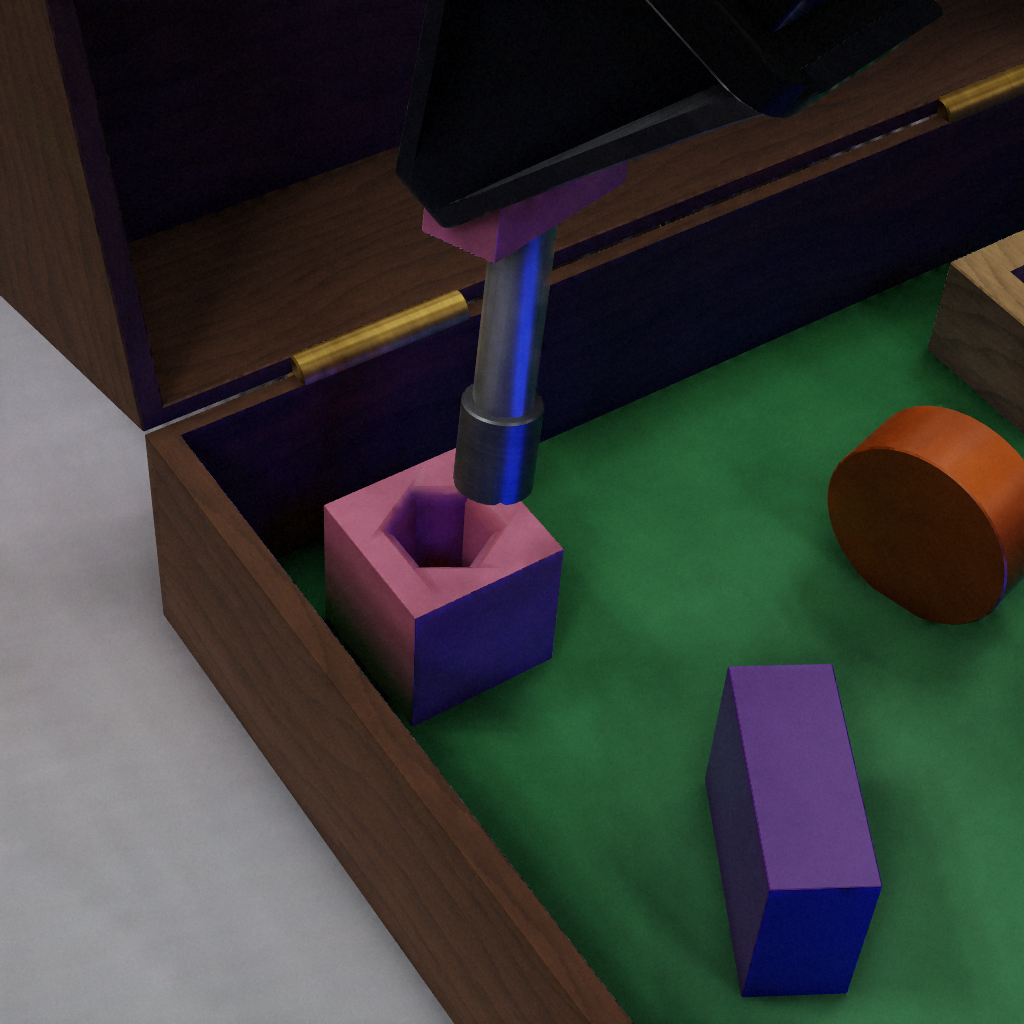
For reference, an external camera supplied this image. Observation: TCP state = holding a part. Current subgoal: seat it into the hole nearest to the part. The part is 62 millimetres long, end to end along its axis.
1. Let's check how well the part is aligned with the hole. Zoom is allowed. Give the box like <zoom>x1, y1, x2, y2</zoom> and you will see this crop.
<zoom>230, 260, 730, 760</zoom>
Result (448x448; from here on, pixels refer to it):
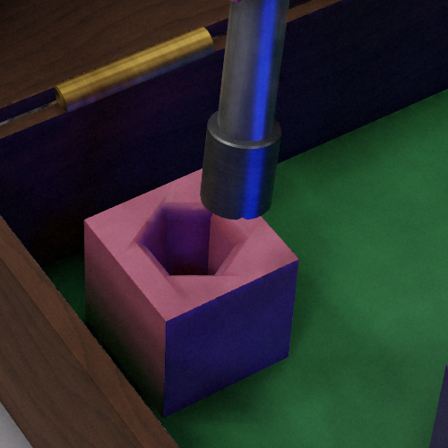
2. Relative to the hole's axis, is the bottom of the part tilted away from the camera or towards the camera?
towards
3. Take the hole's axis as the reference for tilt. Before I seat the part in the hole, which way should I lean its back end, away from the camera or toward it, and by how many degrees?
Toward the camera, by 10 degrees.
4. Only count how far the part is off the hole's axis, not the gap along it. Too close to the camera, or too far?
Too close.
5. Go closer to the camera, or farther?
Farther.
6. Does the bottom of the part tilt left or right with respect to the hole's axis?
left
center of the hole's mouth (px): (191, 238)
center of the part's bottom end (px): (235, 199)
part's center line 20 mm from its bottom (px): (248, 92)
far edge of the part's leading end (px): (236, 178)
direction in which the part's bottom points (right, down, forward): [-0.10, 0.80, 0.60]
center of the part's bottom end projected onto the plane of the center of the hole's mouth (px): (230, 269)
